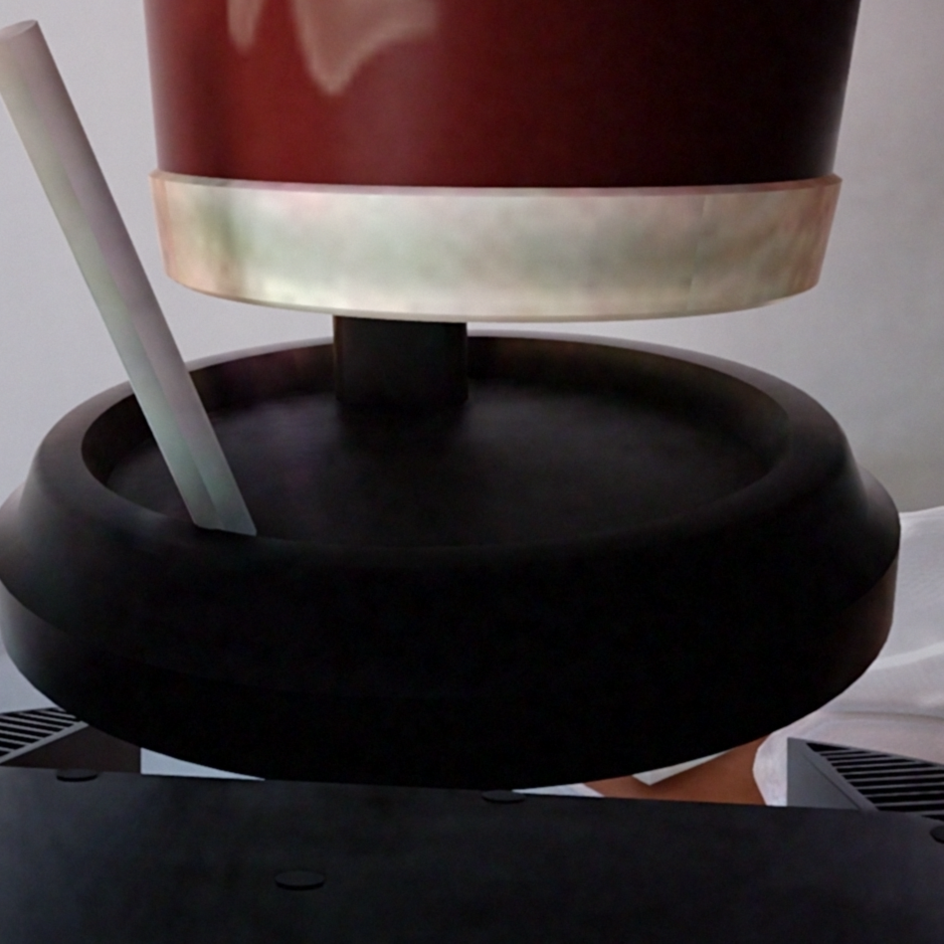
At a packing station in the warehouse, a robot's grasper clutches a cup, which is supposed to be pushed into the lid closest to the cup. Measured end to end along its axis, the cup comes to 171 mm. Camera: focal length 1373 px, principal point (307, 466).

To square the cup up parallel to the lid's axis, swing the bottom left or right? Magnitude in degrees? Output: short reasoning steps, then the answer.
Bottom at (481, 273)
20 mm back along its center line: (488, 67)
If it were straight, that would be at (479, 67)
The difference has a component of 9.7 px right
At about 10.47 px/mm, that's 9.7 / 10.47 = 0.9 mm
Its upper end leans asin(0.9 / 20) = 3° that way, so its bottom points left
Answer: 3 deg right
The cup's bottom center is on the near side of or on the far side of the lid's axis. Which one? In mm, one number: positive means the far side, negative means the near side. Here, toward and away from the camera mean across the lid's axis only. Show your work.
Bottom at (481, 273), lid at (428, 421)
Gap along the axis ≈ 14.9 mm
Pushed straight in, it lands at (483, 414)
Its miss has a component of 5.7 px to the far side
Scale that way ≈ 2.94 px/mm
Offset = 5.7 / 2.94 = 1.9 mm
Answer: 1.9
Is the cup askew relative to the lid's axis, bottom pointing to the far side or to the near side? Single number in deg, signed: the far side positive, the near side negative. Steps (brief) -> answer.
If it were straight, the cup would be seen about 78° from end-on
It's seen about 83° from end-on
Its upper end leans 83 - 78 = 5° to the far side, so its bottom points to the near side
Answer: -5
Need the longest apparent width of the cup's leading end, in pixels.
655
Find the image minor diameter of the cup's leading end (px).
84
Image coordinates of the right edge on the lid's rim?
(780, 414)
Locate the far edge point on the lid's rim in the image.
(432, 336)
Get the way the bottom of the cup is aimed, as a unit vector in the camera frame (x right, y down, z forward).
[0.00, 0.96, 0.26]
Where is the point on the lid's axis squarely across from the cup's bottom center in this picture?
(425, 279)
